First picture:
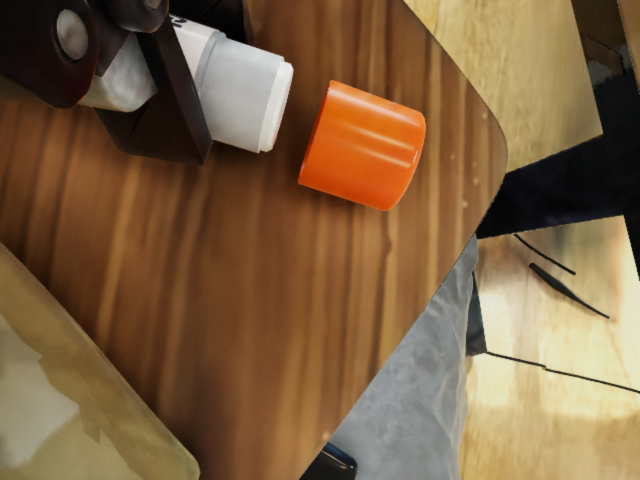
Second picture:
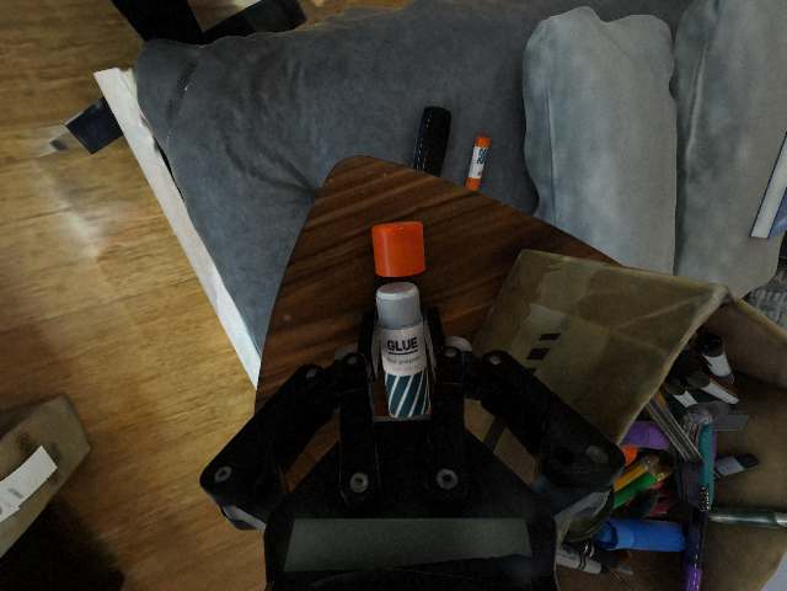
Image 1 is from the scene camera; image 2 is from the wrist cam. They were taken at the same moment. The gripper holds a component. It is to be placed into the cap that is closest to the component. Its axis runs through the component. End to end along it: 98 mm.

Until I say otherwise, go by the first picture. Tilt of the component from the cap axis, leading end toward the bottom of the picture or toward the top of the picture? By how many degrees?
1° up
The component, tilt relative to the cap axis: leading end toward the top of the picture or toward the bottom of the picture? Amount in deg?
1° up
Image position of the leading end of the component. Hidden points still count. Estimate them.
(282,110)
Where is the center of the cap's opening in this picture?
(313,133)
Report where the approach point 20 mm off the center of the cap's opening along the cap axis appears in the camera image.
(238,107)
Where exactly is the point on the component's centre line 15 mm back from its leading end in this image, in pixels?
(225,92)
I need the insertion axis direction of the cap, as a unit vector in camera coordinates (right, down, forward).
[0.95, 0.29, 0.12]
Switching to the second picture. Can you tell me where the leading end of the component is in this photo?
(396,287)
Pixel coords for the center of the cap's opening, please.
(400,270)
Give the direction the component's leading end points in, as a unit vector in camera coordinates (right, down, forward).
[-0.11, -0.94, -0.32]
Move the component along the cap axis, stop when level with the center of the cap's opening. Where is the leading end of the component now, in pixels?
(395,271)
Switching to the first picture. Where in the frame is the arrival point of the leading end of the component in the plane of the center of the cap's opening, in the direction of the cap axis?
(316,122)
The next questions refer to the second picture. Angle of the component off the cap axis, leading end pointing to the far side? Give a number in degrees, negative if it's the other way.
-1
